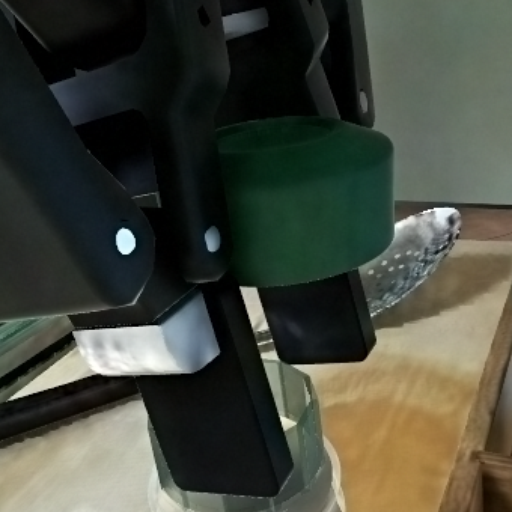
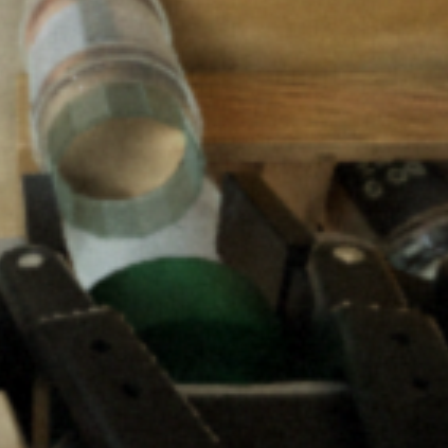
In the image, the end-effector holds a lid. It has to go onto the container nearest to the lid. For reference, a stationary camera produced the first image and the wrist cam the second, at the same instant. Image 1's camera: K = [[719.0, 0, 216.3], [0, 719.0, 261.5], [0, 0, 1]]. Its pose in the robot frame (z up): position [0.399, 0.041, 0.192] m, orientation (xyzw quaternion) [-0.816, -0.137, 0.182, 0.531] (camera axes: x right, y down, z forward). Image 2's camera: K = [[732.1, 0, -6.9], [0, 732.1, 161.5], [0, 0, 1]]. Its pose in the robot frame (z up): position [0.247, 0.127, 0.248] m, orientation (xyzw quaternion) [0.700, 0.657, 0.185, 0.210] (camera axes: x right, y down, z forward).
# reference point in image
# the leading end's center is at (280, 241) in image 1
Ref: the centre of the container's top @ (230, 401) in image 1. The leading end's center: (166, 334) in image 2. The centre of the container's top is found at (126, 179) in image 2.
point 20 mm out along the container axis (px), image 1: (215, 312)
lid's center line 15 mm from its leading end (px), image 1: (270, 159)
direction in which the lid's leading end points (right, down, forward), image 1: [0.14, 0.92, 0.37]
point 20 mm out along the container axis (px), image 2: (140, 235)
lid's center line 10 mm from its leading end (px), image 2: (176, 375)
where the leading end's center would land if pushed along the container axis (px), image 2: (139, 227)
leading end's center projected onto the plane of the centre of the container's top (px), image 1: (300, 399)
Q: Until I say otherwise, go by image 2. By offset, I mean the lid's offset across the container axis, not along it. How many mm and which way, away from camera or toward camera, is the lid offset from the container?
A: 14.0 mm away from the camera.
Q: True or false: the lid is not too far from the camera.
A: False
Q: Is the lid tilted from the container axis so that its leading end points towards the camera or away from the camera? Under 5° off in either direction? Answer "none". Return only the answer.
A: none
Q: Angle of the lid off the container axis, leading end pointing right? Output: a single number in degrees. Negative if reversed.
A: 0
